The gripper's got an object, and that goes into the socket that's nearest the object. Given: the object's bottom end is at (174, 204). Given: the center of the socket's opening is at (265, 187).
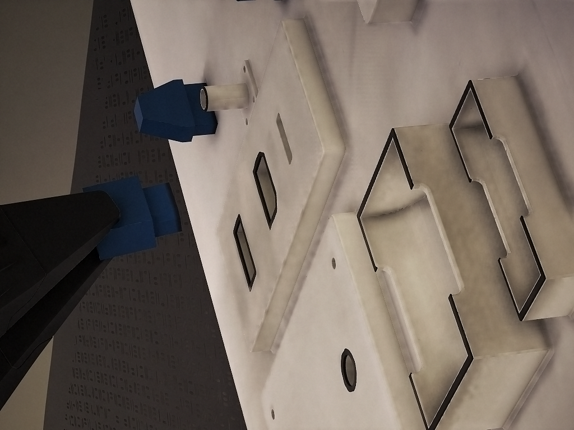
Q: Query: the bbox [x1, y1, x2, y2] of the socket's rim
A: [254, 150, 277, 223]

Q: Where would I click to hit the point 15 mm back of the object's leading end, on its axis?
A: (127, 215)

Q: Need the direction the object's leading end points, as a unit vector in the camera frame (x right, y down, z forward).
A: [0.96, -0.23, 0.15]

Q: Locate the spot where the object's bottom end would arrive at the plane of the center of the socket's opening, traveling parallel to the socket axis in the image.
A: (263, 195)

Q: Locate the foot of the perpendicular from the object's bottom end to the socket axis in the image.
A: (176, 196)

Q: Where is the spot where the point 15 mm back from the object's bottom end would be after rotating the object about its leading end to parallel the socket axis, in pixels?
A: (127, 209)

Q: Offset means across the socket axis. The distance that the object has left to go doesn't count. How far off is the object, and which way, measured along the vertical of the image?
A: 2.5 mm toward the bottom

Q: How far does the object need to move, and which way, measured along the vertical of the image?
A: 2.5 mm toward the top

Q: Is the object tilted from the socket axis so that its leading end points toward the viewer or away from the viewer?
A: toward

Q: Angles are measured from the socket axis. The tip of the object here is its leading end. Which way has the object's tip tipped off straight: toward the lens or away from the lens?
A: Toward the lens, by 9°.

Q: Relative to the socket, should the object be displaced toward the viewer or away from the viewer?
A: Toward the viewer

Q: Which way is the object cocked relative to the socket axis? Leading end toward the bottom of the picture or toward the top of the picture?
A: up

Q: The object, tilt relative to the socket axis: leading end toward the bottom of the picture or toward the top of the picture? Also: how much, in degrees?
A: up, 7°

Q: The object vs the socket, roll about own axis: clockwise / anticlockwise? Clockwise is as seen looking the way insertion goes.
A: anticlockwise

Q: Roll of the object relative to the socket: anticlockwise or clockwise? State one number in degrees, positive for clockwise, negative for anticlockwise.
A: -15

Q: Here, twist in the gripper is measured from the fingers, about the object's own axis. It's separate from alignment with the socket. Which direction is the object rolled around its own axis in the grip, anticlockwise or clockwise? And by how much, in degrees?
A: anticlockwise, 15°
